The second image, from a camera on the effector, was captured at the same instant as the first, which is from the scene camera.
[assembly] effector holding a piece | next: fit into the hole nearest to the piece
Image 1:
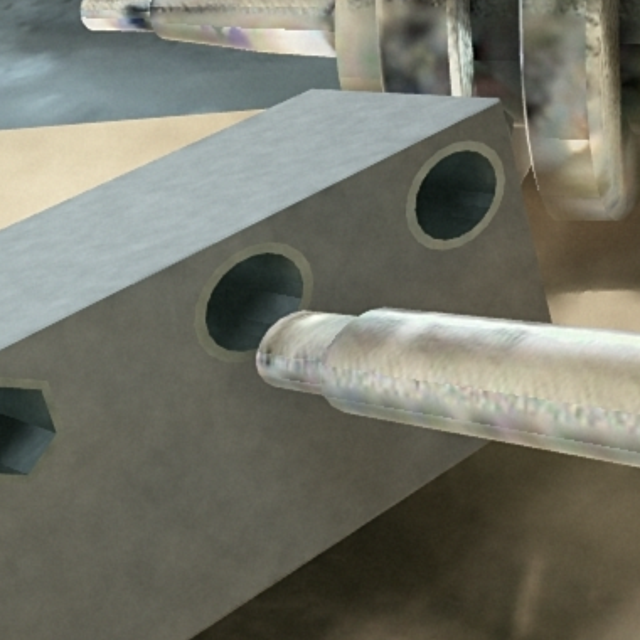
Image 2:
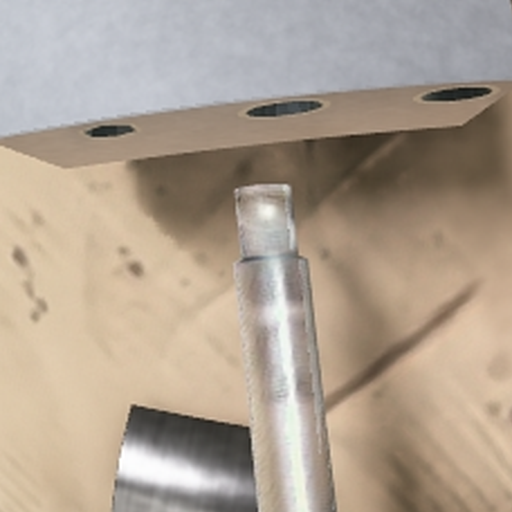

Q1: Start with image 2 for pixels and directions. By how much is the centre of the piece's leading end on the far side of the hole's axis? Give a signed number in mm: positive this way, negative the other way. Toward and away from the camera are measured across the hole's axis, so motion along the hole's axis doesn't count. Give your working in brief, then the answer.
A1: Image 2: leading end at [262, 187], hole at [284, 109]
Image 1: leading end at [293, 348], hole at [255, 301]
Let g be the gap along the axis, d the offset away from image 2's camera, and s the offset to the right in image 2
s ≈ -6.7 mm
In image 2 it looks 16.4 mm out along the axis: 0.97 g + 0.23 d + 0.01 s = 16.4
In image 1 it looks 4.9 mm across the axis (down is positive): 0.83 d - 0.56 s = 4.9
Solving: g = 16.6 mm, d = 1.4 mm
So: 1.4

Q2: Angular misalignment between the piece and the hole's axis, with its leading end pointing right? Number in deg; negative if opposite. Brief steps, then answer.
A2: Leading end at [262, 187]
50 mm back along its center line: [286, 414]
If it were straight, that would be at [284, 410]
The difference has a component of 1.8 px right
At about 4.53 px/mm, that's 1.8 / 4.53 = 0.4 mm
Its tail end leans asin(0.4 / 50) = 0° that way
So: 0

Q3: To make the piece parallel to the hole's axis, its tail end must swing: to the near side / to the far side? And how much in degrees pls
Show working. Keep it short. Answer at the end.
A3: If it were straight, the piece would be seen about 84° from end-on
It's seen about 80° from end-on
Its tail end leans 84 - 80 = 4° to the near side, so its leading end points to the far side
So: Far side, 4°

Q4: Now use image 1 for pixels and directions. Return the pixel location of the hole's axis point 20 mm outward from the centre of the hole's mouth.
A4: [345, 320]

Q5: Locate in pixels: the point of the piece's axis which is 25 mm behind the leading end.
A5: [418, 365]

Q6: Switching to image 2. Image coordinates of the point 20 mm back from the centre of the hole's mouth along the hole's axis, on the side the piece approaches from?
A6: [294, 198]

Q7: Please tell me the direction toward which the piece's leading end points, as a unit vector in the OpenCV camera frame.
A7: [-0.10, -0.99, 0.09]

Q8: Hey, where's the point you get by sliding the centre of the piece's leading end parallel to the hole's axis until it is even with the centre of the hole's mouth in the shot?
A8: [254, 113]

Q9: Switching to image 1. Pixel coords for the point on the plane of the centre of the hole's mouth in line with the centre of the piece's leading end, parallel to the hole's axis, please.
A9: [220, 331]

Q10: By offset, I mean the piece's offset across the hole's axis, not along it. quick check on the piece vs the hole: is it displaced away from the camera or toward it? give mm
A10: toward the camera, 4.6 mm

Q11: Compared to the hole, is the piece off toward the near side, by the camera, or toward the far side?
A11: Toward the near side, 4.6 mm.
